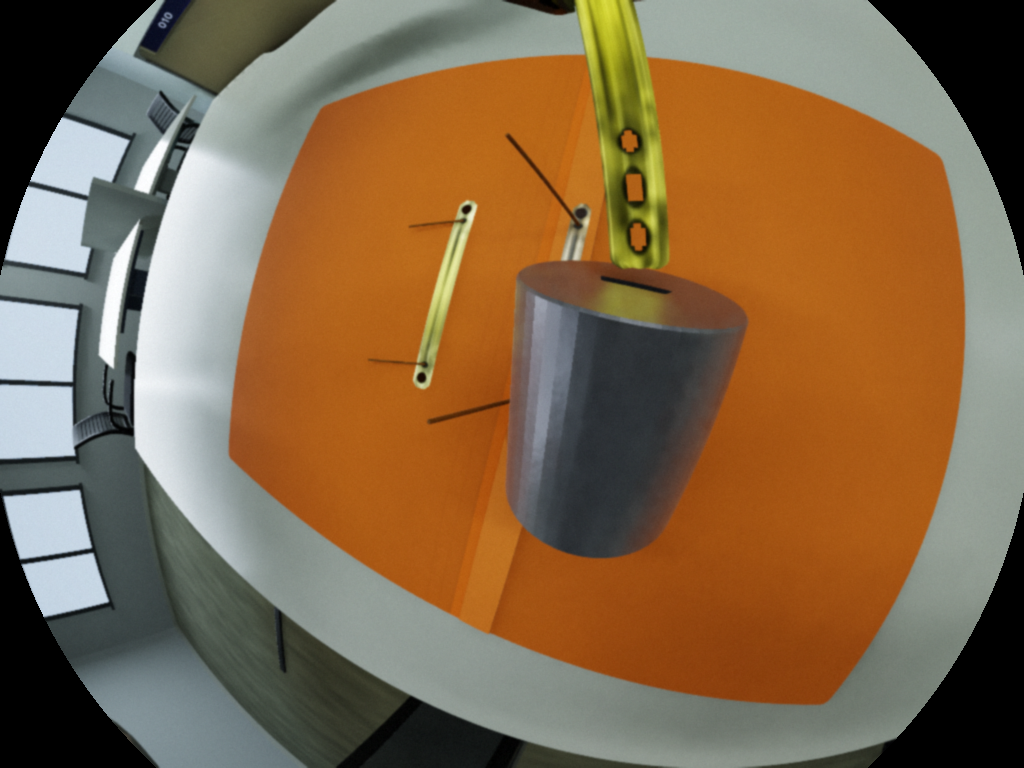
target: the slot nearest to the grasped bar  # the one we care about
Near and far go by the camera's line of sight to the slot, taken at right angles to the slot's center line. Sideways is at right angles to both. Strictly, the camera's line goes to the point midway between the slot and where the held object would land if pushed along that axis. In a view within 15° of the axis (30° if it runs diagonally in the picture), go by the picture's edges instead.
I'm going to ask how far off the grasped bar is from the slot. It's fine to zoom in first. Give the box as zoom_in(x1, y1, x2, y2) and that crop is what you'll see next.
zoom_in(410, 0, 750, 340)
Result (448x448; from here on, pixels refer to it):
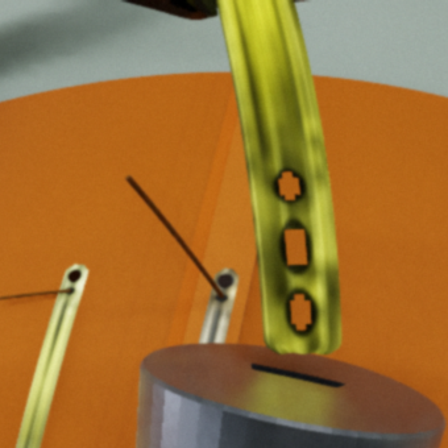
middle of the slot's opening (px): [296, 375]
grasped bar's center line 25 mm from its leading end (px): [291, 206]
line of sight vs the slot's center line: 78°
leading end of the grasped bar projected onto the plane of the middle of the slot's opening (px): [299, 373]

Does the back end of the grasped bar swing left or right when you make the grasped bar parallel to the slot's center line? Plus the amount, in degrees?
11° right

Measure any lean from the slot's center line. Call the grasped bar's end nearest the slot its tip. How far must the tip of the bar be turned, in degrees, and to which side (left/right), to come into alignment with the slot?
11 degrees, left

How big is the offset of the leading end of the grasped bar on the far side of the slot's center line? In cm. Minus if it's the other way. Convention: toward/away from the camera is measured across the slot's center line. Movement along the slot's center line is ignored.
+0.21

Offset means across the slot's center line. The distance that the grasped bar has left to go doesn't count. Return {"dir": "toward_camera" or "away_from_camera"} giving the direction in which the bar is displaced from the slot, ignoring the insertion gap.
{"dir": "away_from_camera"}
